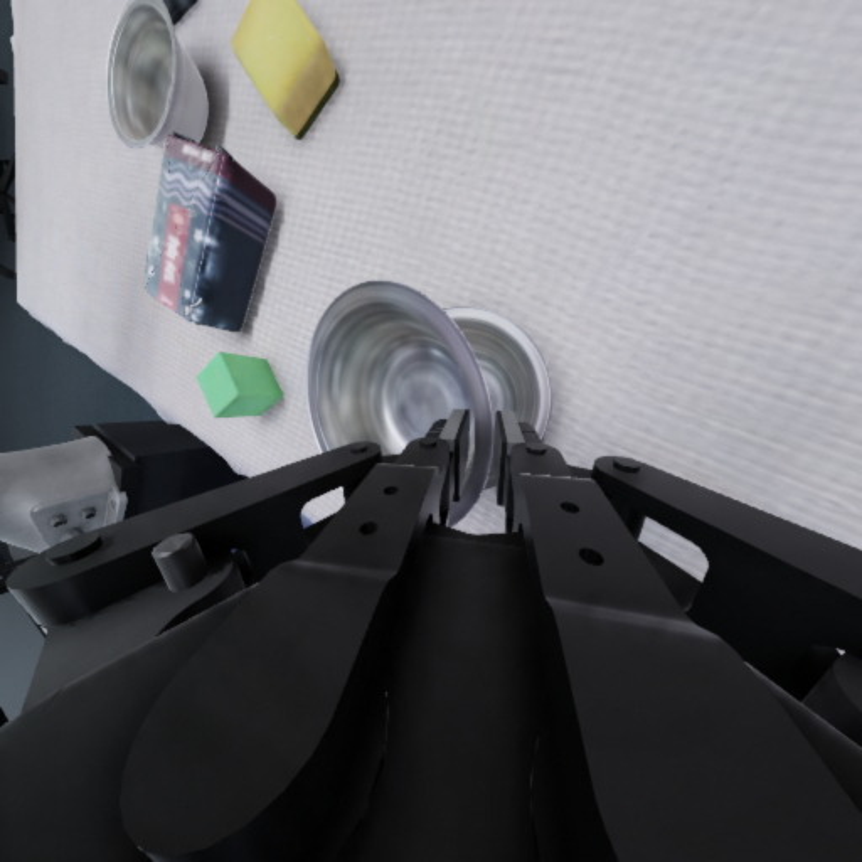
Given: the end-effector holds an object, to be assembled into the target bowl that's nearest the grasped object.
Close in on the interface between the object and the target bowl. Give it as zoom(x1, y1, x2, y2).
zoom(240, 250, 550, 560)
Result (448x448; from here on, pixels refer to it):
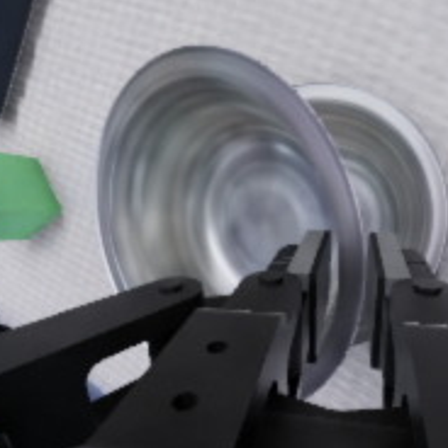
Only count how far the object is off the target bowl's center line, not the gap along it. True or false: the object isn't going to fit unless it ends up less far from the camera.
True
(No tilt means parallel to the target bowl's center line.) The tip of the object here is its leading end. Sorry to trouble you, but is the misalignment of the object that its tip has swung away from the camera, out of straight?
No
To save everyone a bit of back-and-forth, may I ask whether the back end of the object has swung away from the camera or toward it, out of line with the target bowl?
Away
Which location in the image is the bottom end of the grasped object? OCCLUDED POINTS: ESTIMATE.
(268, 227)
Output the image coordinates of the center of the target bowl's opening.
(304, 221)
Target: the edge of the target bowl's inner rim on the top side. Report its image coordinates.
(301, 98)
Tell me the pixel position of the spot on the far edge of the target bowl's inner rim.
(201, 224)
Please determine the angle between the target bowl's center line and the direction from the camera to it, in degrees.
17
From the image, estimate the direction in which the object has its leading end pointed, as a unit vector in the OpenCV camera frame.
[0.59, -0.24, 0.77]
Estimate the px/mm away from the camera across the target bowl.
1.9
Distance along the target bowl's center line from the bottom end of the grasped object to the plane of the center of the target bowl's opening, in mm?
Can't tell exactly at this size: probably 2 to 22 mm. A closer look would help.
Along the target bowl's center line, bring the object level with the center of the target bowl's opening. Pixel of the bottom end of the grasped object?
(282, 226)
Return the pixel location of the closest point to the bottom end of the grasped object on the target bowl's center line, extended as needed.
(291, 221)
